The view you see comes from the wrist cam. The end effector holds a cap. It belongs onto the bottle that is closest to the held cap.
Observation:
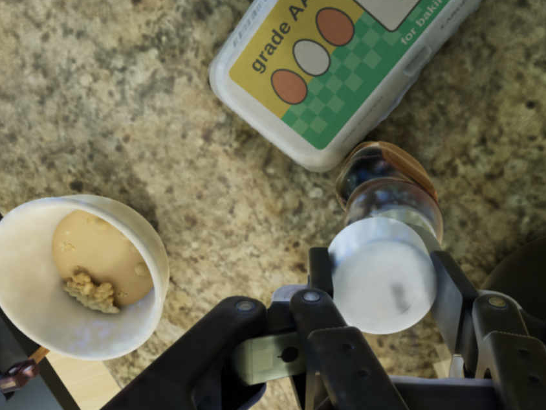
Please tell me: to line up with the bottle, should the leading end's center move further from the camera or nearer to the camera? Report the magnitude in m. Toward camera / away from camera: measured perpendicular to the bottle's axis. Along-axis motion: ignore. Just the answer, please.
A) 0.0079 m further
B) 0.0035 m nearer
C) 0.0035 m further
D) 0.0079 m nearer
A
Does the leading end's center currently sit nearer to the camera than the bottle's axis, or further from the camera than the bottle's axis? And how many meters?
0.0079 m nearer
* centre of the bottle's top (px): (400, 260)
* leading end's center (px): (376, 264)
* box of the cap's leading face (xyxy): [324, 216, 428, 309]
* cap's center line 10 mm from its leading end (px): (379, 277)
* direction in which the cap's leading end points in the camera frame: [0.03, -0.31, 0.95]
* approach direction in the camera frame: [0.10, -0.33, 0.94]
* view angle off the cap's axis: 28°
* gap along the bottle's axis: 0.0159 m
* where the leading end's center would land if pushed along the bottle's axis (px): (374, 247)
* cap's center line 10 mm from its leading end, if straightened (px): (377, 277)
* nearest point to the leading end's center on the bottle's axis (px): (405, 278)
